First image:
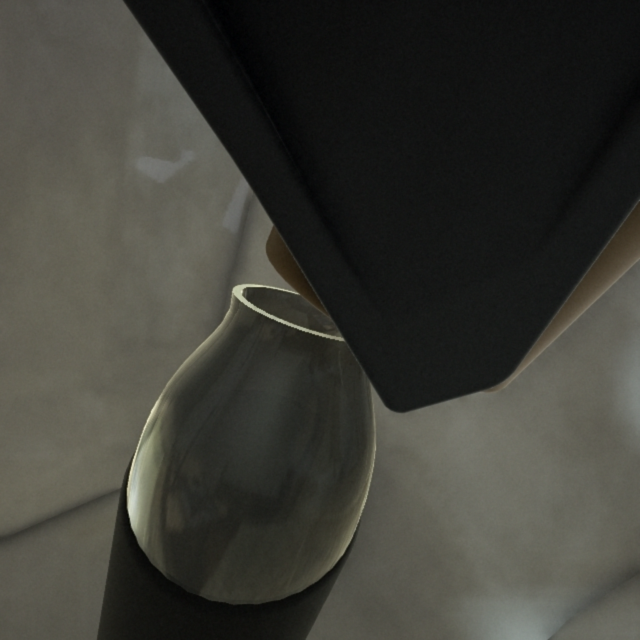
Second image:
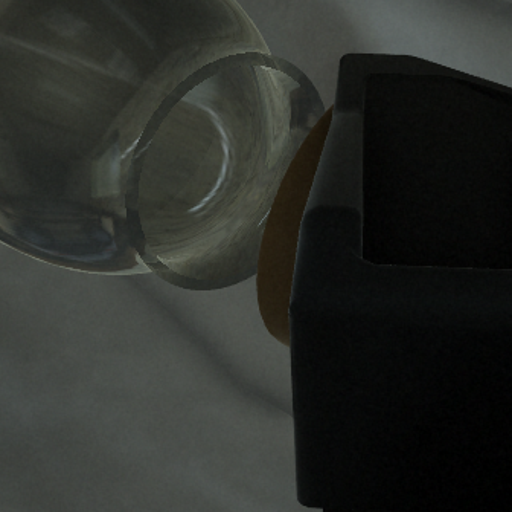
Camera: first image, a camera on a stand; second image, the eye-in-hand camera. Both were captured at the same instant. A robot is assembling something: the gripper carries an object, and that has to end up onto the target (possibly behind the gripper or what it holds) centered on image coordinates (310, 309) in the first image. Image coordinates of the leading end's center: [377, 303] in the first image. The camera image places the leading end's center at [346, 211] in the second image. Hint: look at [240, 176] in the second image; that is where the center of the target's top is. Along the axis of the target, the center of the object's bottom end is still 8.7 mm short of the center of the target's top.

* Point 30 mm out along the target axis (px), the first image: [347, 195]
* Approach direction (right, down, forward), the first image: [-0.32, 0.92, 0.24]
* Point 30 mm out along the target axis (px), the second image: [372, 248]
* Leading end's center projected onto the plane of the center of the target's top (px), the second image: [313, 194]
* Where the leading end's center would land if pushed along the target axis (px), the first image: [362, 340]
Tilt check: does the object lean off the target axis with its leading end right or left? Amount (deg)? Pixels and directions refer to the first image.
Left, 10°
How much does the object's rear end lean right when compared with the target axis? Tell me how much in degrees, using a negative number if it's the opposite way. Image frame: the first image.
10
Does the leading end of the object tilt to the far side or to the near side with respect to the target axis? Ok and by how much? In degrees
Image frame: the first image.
Far side, 7°
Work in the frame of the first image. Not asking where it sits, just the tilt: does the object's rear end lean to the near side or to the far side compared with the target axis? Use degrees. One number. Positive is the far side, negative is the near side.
-7
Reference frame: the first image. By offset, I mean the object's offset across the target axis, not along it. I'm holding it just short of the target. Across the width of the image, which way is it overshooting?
To the right.
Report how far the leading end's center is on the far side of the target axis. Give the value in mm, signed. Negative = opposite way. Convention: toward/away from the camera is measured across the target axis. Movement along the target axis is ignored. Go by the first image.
-11.8
